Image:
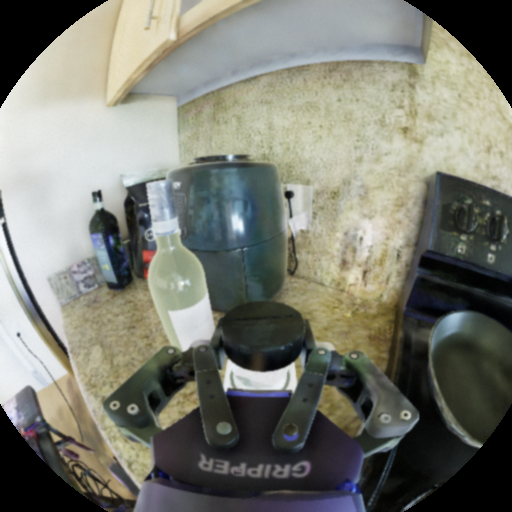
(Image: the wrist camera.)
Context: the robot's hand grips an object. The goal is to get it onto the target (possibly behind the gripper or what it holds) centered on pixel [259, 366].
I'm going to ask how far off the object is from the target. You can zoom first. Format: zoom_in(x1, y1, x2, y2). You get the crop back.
zoom_in(180, 290, 350, 460)
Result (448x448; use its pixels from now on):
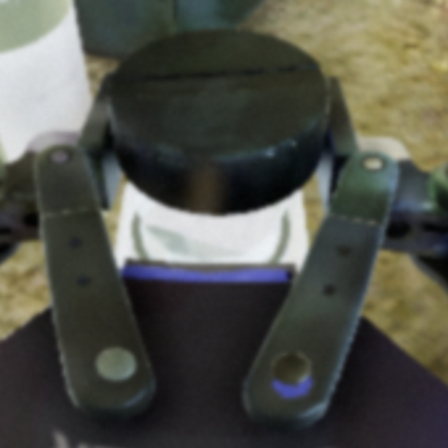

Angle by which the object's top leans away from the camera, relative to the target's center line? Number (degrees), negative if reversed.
9

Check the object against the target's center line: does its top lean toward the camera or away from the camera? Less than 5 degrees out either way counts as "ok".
Away

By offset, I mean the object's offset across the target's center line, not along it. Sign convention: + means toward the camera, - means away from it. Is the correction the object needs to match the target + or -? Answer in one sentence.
The correction is -.

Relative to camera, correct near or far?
Far

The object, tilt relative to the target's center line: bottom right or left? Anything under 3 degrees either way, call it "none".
none

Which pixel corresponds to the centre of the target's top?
(210, 200)

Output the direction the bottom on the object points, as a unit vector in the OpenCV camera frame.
[0.02, 0.96, 0.30]

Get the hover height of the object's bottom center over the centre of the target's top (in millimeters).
40

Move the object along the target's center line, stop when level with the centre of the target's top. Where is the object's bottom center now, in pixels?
(219, 216)
